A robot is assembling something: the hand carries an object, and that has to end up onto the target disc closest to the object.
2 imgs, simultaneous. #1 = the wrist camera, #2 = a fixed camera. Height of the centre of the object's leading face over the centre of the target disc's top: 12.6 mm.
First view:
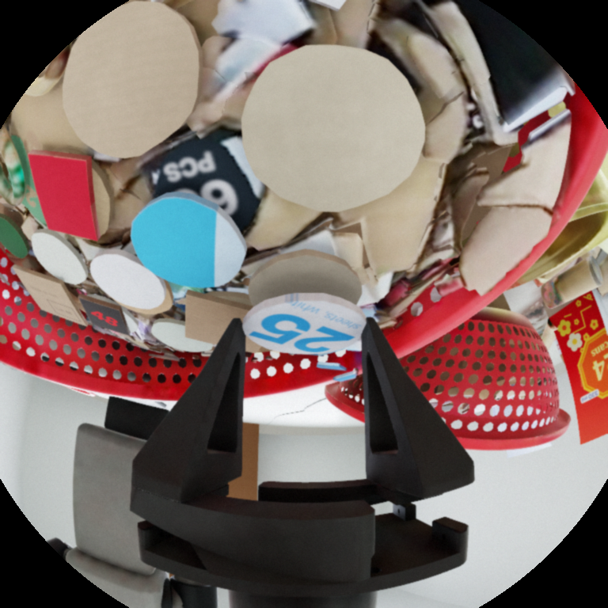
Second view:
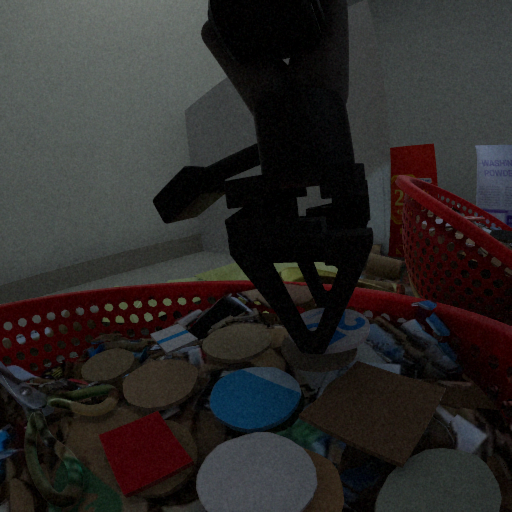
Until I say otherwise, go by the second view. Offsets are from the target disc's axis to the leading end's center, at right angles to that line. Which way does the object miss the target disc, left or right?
right
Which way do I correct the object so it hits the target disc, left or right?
left
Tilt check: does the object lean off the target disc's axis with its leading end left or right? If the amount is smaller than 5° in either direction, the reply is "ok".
ok
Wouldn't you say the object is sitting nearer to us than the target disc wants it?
Yes
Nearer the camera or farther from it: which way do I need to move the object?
Farther from it.
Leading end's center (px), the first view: [304, 326]
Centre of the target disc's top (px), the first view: [304, 297]
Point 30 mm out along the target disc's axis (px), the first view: [305, 354]
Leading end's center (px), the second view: [328, 329]
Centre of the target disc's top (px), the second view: [319, 344]
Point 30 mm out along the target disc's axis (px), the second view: [318, 307]
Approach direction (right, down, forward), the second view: [0.13, 0.97, 0.21]
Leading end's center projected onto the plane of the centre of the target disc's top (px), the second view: [328, 345]
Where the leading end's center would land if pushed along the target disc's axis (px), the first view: [304, 304]
